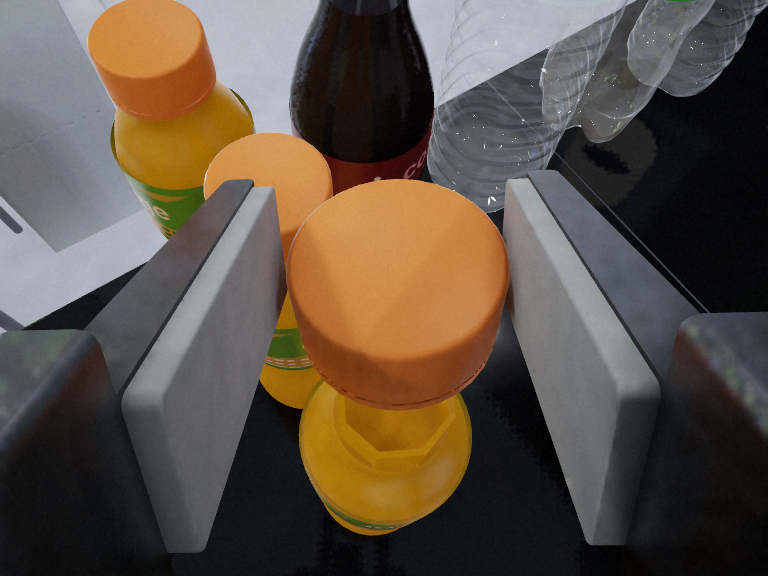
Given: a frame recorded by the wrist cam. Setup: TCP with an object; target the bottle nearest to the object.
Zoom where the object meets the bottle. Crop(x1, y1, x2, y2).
crop(220, 180, 610, 570)
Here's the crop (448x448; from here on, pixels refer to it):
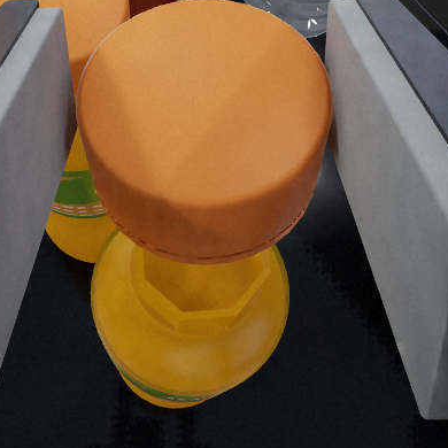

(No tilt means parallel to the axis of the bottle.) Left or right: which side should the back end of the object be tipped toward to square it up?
Right

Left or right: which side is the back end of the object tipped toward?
Left

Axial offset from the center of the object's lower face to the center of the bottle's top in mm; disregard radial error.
Hard to tell from nearly end-on: about 23 to 37 mm. A side view would settle it.

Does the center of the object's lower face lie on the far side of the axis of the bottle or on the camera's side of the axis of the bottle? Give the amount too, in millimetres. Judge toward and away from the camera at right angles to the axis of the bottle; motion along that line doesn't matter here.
far side, 4 mm

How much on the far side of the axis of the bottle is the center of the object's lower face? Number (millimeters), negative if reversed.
+4

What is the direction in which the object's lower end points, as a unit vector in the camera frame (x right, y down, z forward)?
[0.03, 0.53, 0.85]

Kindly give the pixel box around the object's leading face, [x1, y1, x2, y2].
[93, 70, 316, 265]

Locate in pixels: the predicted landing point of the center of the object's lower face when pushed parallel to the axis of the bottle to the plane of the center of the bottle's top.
(191, 226)

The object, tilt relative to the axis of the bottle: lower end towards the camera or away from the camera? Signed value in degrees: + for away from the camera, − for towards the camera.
-7

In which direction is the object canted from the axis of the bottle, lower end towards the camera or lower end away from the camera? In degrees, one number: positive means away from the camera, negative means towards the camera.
-7

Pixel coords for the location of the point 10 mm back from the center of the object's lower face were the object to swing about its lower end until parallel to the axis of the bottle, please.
(210, 131)

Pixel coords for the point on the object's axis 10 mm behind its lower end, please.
(204, 122)

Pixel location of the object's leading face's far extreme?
(228, 72)

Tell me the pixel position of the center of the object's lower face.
(204, 159)

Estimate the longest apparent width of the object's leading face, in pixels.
223 px

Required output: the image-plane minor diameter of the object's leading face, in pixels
195 px

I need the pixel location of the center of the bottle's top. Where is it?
(201, 250)

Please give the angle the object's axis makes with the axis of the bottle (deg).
9 degrees
